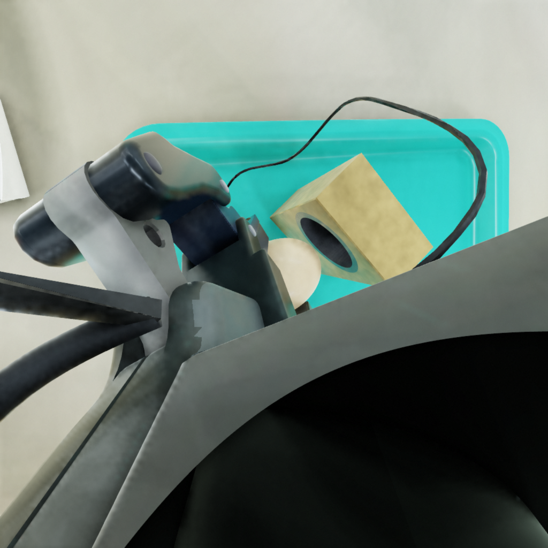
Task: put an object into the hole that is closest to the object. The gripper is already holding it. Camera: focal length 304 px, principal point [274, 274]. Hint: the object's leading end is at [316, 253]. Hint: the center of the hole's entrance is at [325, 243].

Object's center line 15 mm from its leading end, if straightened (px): [298, 271]
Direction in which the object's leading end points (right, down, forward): [0.86, -0.51, 0.05]

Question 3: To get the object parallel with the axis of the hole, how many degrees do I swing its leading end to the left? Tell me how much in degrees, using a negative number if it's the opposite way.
14
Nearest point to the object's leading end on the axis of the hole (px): [313, 255]

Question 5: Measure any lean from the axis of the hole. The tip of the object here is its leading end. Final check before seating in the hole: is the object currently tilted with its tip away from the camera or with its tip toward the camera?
It is tilted with its tip 3° toward the camera.

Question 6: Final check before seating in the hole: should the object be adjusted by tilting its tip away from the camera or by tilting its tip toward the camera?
It should be adjusted by tilting its tip 3° away from the camera.

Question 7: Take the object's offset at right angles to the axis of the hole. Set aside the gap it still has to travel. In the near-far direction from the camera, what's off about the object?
It's too near the camera.

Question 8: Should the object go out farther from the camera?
Yes
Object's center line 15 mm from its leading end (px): [294, 266]
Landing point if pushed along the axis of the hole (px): [329, 240]
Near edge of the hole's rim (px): [333, 235]
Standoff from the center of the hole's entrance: 11 mm
